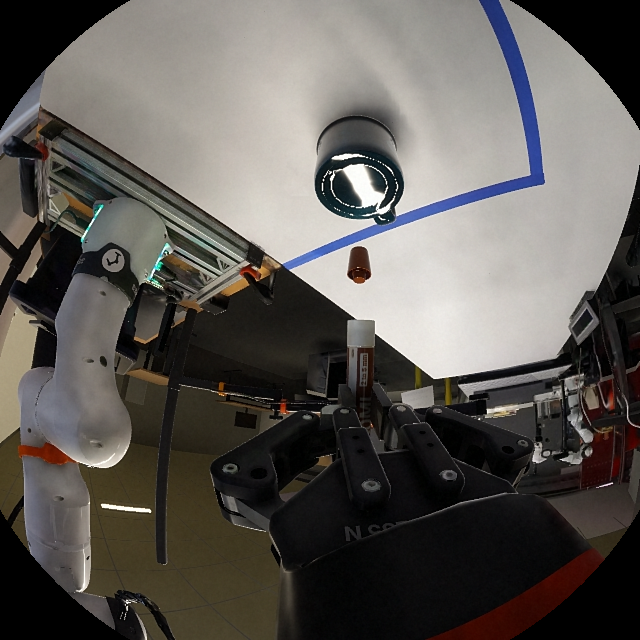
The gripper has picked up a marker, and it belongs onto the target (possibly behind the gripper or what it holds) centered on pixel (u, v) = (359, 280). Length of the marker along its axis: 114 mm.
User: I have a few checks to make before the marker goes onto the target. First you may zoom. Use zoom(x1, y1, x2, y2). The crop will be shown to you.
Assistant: zoom(310, 230, 450, 370)
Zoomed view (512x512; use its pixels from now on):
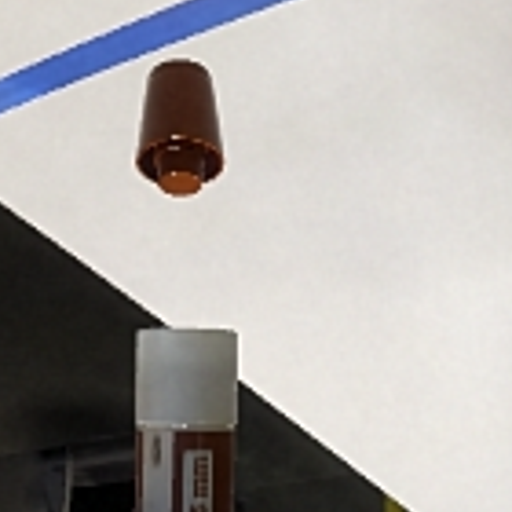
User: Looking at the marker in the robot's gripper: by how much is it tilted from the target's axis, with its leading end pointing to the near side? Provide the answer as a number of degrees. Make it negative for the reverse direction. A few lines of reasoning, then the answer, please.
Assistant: If it were straight, the marker would be seen about 65° from end-on
It's seen about 86° from end-on
Its tail end leans 86 - 65 = 21° to the far side, so its leading end points to the near side
=> 21
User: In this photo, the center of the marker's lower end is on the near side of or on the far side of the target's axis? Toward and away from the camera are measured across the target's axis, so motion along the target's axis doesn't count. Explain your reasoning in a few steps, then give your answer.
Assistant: Leading end at [187, 331], target at [180, 184]
Gap along the axis ≈ 37.6 mm
Pushed straight on, it lands at [187, 157]
Its miss has a component of 27.4 px to the near side
Scale that way ≈ 2.83 px/mm
Offset = 27.4 / 2.83 = 9.7 mm
=> near side
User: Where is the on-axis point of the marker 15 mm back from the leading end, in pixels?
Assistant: [186, 416]
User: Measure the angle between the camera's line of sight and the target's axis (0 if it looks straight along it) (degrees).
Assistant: 56°
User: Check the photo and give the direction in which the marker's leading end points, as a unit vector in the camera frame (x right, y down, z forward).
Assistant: [0.02, -1.00, 0.07]
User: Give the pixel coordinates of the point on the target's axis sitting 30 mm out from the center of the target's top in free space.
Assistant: [179, 316]
